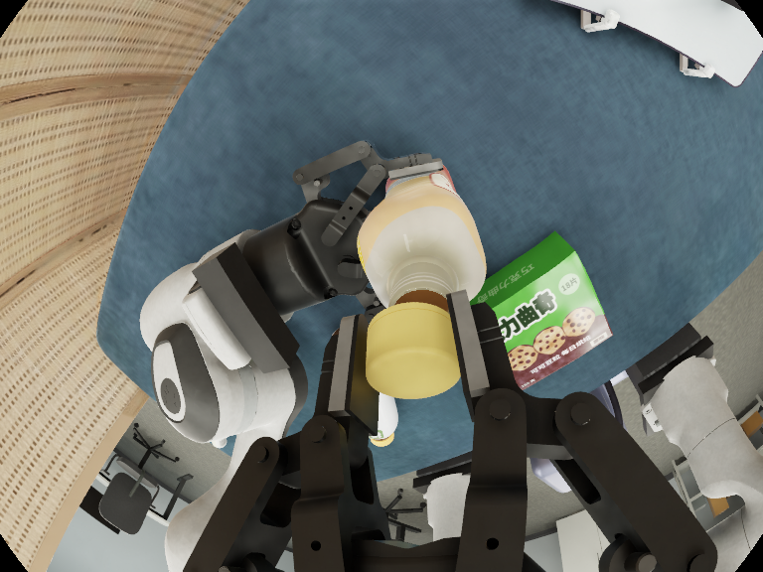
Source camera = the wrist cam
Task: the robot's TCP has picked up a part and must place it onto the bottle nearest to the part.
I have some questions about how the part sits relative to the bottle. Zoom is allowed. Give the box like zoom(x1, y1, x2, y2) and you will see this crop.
zoom(340, 280, 500, 440)
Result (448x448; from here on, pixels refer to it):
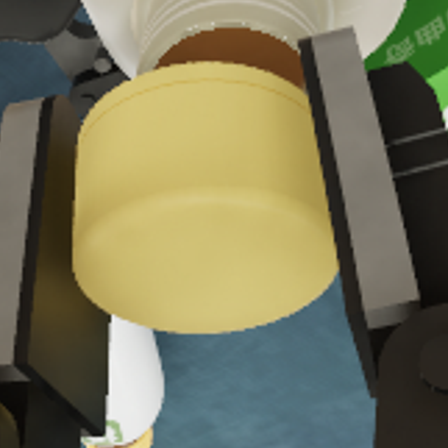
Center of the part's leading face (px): (202, 147)
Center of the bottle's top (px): (231, 103)
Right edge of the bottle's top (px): (331, 105)
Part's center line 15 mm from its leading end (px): (207, 249)
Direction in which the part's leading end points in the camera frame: [0.02, -0.67, 0.74]
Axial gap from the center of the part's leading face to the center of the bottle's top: 7 mm
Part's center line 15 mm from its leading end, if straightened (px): (197, 231)
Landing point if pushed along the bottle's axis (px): (203, 112)
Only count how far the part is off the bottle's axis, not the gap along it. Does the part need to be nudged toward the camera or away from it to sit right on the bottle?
Toward it
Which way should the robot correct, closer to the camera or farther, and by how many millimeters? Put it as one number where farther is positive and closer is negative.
-2 mm
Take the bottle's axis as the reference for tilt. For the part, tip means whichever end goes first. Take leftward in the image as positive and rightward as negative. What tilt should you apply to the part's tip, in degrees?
-4°
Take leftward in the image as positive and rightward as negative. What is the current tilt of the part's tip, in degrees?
4°
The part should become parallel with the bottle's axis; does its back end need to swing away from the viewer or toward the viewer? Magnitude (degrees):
Toward, 12°
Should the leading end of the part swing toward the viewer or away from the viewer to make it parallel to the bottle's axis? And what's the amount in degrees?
Away, 12°
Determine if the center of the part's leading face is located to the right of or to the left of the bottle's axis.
Left
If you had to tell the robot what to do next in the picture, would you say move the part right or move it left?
I'd say move it right.
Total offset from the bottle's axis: 4 mm
